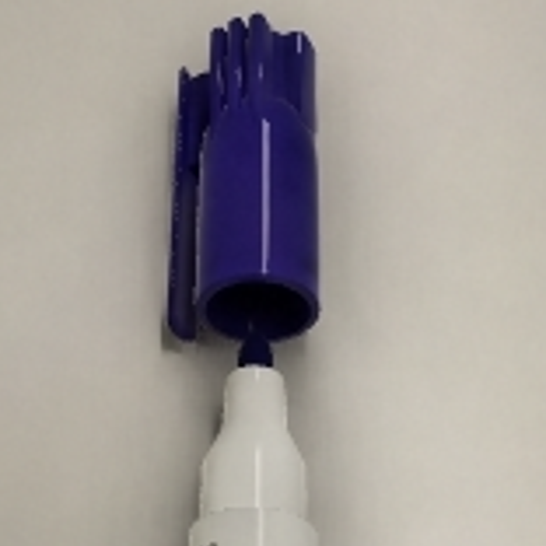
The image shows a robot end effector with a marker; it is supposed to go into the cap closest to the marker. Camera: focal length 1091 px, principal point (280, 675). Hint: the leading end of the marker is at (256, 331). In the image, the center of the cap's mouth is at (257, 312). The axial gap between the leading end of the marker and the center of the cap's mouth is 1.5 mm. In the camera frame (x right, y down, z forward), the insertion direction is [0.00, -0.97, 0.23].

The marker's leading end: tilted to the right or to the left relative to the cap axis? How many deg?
0°
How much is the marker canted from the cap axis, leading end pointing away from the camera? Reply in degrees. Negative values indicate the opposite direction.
+5
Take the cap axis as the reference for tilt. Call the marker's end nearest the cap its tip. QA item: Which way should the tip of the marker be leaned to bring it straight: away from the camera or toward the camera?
The tip should be leaned 5° toward the camera.
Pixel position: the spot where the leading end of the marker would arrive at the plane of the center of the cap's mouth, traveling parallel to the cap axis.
(256, 320)
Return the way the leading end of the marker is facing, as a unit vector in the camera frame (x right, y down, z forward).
[0.01, -0.95, 0.32]
